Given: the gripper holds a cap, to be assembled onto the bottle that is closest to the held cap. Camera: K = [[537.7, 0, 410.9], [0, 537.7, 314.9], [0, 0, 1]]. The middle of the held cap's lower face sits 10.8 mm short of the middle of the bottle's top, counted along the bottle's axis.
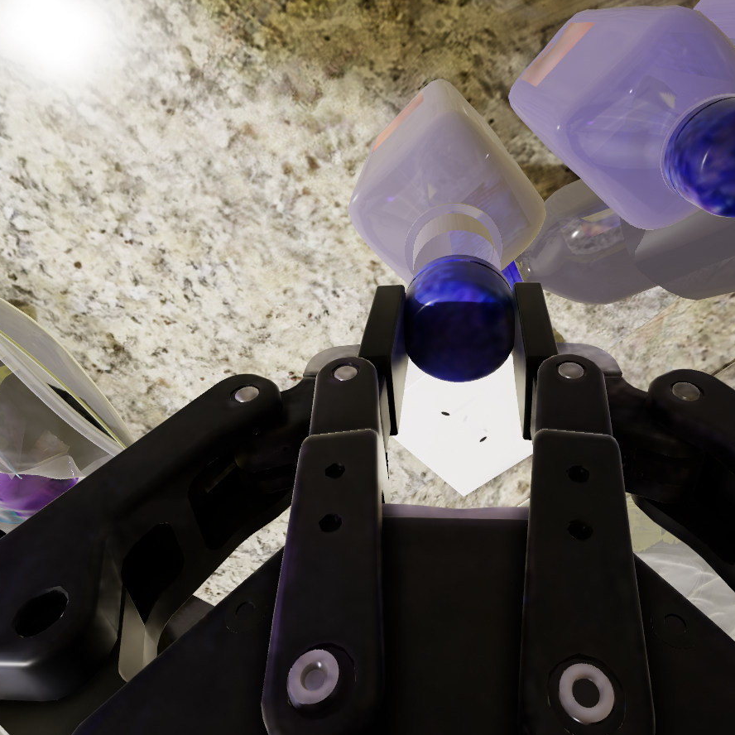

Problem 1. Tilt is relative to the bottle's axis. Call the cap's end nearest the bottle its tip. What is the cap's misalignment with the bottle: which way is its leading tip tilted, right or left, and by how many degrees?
Right, 5 degrees
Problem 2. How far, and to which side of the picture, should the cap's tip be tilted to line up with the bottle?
5° to the left
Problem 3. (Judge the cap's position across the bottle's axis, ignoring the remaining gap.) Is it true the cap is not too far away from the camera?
No
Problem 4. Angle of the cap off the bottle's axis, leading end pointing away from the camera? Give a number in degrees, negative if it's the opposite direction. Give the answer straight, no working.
-1
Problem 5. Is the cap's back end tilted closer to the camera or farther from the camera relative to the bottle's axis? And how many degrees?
Farther, 1°
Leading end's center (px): (458, 303)
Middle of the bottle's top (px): (457, 272)
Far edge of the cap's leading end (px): (466, 348)
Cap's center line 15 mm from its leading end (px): (458, 331)
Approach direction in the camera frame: [0.00, -0.48, 0.88]
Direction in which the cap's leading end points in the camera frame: [0.09, -0.50, 0.86]
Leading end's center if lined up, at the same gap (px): (460, 287)
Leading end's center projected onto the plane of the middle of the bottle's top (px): (455, 287)
